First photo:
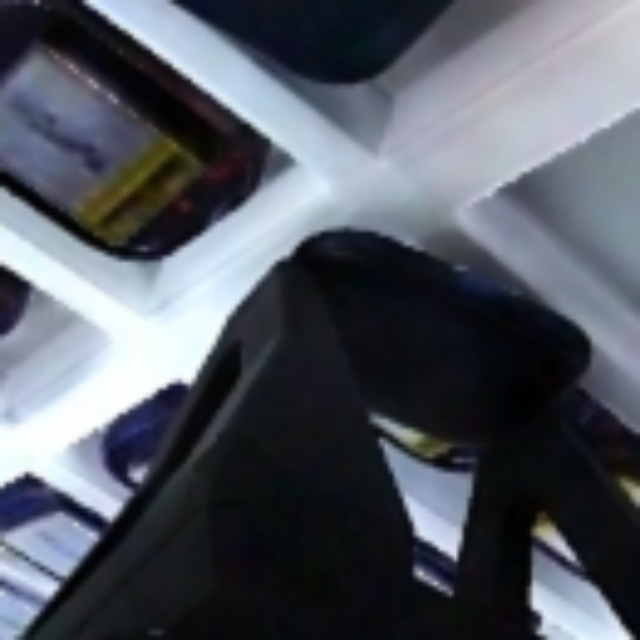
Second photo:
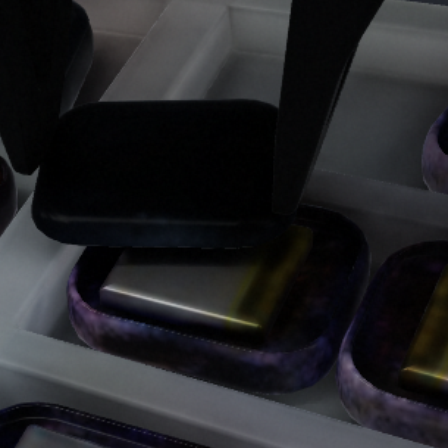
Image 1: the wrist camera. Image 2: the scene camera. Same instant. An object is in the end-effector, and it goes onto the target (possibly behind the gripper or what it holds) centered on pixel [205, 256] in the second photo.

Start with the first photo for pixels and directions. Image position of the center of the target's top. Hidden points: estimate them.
(419, 394)
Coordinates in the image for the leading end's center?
(416, 342)
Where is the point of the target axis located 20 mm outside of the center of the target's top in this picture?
(397, 500)
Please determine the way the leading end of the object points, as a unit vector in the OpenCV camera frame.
[0.18, -0.82, 0.55]
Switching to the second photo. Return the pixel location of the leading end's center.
(164, 173)
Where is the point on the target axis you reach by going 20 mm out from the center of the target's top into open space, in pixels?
(203, 166)
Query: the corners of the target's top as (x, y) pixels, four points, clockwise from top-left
(156, 192), (316, 225), (262, 329), (96, 288)
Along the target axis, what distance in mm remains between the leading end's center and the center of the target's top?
4.5 mm
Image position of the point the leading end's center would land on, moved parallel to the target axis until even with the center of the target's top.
(165, 192)
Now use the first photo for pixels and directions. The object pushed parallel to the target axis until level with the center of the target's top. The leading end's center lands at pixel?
(421, 319)
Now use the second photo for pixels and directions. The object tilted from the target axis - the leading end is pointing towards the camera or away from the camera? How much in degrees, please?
away, 2°
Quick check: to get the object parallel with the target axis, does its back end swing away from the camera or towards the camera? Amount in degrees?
away, 2°
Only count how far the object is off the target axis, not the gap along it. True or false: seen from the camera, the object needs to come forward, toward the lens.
True
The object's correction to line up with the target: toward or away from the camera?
Toward
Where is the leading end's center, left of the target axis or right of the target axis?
left
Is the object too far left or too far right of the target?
left
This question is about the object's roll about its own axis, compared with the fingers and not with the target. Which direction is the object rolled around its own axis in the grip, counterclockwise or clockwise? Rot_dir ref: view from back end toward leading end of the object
counterclockwise
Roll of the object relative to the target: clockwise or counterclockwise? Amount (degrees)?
counterclockwise, 18°
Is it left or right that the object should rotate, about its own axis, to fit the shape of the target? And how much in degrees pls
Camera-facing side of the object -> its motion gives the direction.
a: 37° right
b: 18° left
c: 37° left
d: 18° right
b
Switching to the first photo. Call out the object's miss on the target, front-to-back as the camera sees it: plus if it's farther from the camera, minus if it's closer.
-19.0 mm
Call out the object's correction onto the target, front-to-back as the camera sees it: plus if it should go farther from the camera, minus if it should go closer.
+19.0 mm
